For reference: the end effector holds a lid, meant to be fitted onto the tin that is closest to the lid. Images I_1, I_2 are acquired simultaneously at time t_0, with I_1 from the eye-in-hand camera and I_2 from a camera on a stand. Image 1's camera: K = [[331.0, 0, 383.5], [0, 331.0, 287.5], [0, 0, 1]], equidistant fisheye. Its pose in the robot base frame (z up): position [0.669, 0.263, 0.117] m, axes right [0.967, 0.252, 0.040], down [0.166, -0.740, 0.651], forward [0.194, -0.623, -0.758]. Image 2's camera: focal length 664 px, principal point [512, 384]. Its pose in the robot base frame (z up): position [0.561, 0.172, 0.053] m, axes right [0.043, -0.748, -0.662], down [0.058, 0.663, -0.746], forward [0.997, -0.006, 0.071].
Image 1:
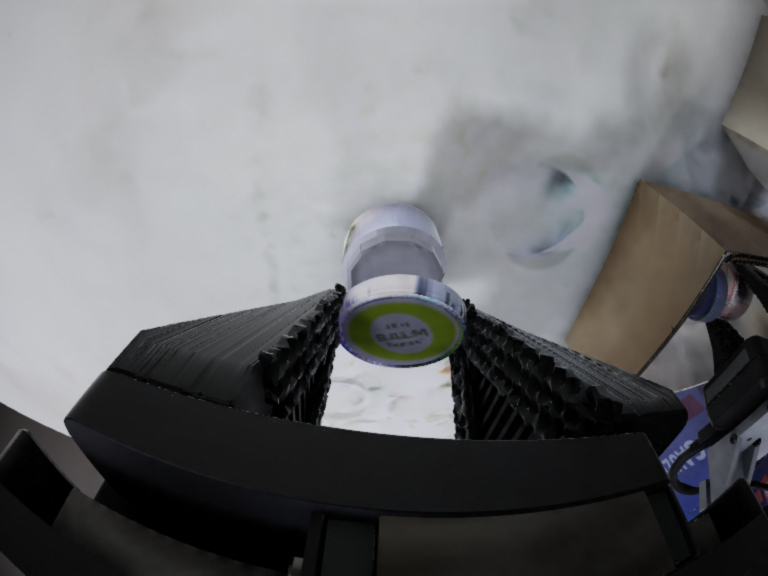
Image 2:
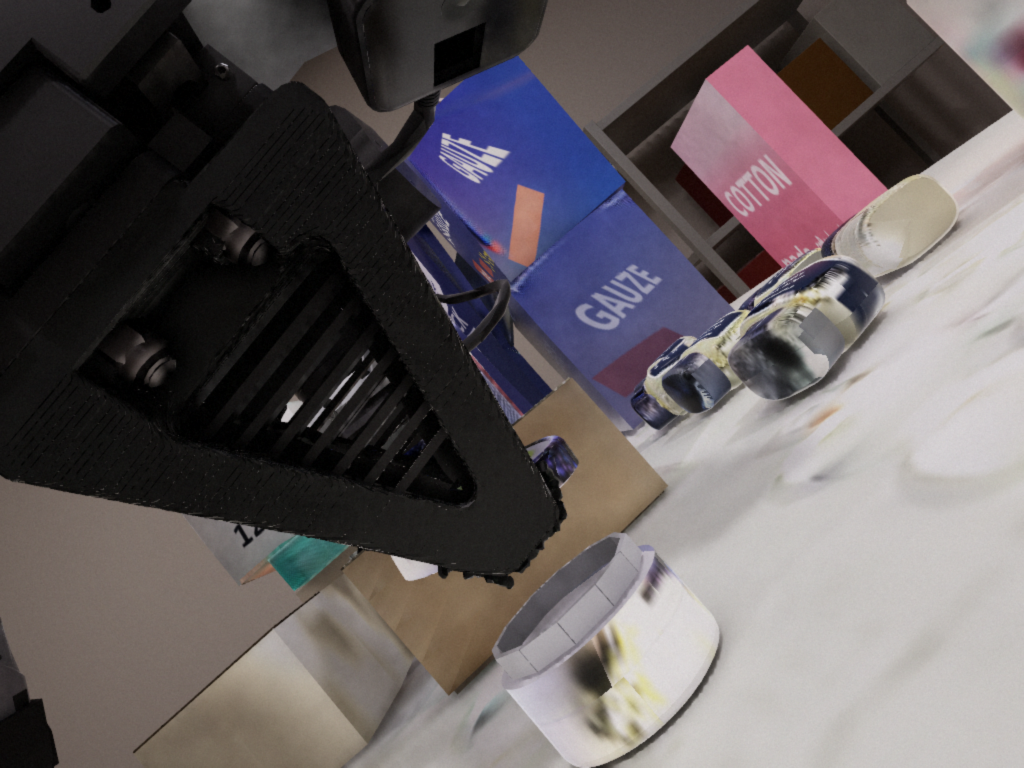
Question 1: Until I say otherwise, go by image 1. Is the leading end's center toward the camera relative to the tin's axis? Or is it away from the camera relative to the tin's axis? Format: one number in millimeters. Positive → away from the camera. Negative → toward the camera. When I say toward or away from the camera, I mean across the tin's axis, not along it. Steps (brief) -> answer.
Image 1: leading end at [401, 319], tin at [395, 281]
Image 2: leading end at [492, 517], tin at [557, 591]
Let g be the gap along the axis, d the offset away from image 1's camera, and s the offset to the right in image 1
s ≈ 0.7 mm
In image 1 it looks 12.4 mm out along the axis: 0.64 g + 0.77 d = 12.4
In image 2 it looks 19.2 mm out along the axis: 0.98 g + 0.04 d + 0.19 s = 19.2
Solving: g = 19.5 mm, d = -0.1 mm
So: -0.1
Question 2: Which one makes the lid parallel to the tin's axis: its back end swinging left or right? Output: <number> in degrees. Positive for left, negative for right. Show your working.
Leading end at [401, 319]
10 mm back along its center line: [399, 346]
If it were straight, that would be at [403, 343]
The difference has a component of 4.5 px left
At about 3.35 px/mm, that's 4.5 / 3.35 = 1.3 mm
Its back end leans asin(1.3 / 10) = 7° that way, so its leading end points right
So: -7
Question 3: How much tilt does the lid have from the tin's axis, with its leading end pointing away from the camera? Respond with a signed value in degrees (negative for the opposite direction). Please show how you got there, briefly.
Leading end at [401, 319]
10 mm back along its center line: [399, 346]
If it were straight, that would be at [403, 343]
The difference has a component of 2.1 px away from the camera
At about 2.11 px/mm, that's 2.1 / 2.11 = 1.0 mm
Its back end leans asin(1.0 / 10) = 6° that way, so its leading end points toward the camera
So: -6
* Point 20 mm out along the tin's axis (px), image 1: [399, 321]
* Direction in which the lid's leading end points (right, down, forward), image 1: [0.08, -0.73, 0.68]
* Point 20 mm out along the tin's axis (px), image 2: [491, 515]
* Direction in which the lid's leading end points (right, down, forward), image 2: [0.55, 0.83, 0.02]
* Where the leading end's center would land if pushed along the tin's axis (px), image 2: [556, 592]
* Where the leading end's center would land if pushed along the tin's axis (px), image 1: [396, 280]
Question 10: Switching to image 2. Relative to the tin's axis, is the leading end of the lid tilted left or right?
Left
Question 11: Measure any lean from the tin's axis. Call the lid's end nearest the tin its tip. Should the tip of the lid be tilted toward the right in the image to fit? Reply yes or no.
yes
